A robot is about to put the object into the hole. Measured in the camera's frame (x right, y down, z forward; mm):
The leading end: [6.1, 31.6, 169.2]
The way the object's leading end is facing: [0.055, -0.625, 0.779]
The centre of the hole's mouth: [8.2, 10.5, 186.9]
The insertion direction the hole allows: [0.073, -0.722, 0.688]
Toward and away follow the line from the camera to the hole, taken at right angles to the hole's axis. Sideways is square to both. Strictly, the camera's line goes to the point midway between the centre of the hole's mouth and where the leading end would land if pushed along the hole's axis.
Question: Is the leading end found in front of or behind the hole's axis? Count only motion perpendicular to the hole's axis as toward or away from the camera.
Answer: Behind

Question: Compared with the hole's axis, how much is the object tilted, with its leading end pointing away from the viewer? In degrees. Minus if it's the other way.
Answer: 7.6

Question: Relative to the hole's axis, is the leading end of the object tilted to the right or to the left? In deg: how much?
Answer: Left, 0.9 degrees

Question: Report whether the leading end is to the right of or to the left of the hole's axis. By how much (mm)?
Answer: Left, 0.1 mm
